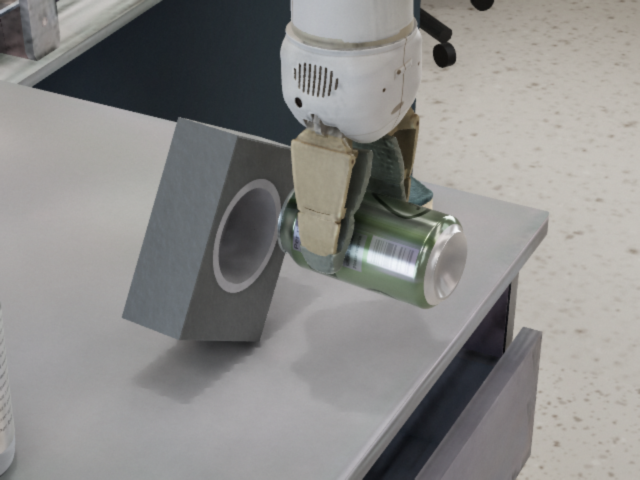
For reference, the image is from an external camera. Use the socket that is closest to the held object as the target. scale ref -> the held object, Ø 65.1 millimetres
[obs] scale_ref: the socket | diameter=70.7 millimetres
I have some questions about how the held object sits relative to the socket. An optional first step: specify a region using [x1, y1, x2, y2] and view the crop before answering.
[90, 100, 430, 440]
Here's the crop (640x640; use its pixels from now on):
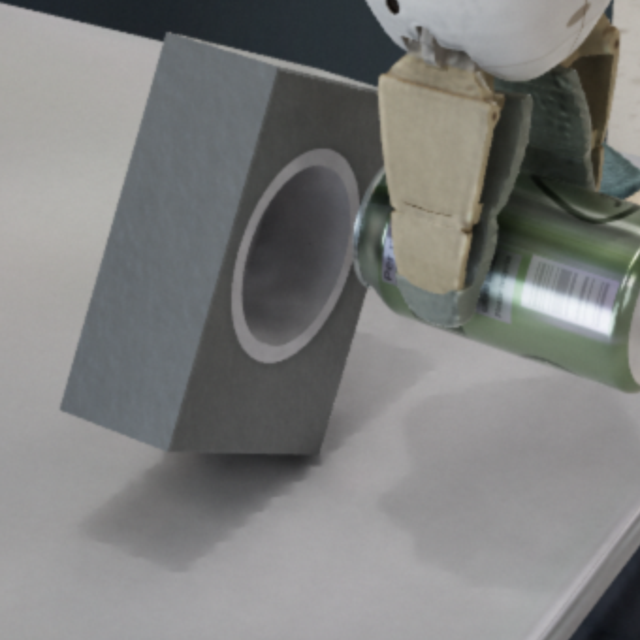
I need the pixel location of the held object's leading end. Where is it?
(391, 220)
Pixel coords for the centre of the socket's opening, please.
(297, 256)
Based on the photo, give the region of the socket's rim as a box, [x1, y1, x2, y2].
[241, 165, 350, 346]
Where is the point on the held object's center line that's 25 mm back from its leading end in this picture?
(448, 238)
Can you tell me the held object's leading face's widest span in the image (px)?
144
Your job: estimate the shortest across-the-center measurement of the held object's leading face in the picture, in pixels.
68
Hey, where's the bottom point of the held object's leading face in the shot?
(368, 288)
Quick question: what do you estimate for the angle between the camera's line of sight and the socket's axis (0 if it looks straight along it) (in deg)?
60
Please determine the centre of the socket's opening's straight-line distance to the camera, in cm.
113.3 cm
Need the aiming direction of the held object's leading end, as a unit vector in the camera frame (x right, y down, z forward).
[-0.84, -0.28, 0.46]
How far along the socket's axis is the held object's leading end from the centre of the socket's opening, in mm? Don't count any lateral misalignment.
32.0 mm
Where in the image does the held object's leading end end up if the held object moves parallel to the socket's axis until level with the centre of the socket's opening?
(319, 196)
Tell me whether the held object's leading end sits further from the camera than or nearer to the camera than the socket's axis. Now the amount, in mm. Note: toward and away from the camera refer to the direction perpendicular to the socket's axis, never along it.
1.7 mm further
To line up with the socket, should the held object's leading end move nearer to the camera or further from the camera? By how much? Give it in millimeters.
1.7 mm nearer
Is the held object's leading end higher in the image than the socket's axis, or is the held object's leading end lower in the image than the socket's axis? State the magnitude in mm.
23.8 mm higher
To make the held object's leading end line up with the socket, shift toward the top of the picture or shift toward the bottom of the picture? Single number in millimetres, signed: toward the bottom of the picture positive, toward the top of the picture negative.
23.8
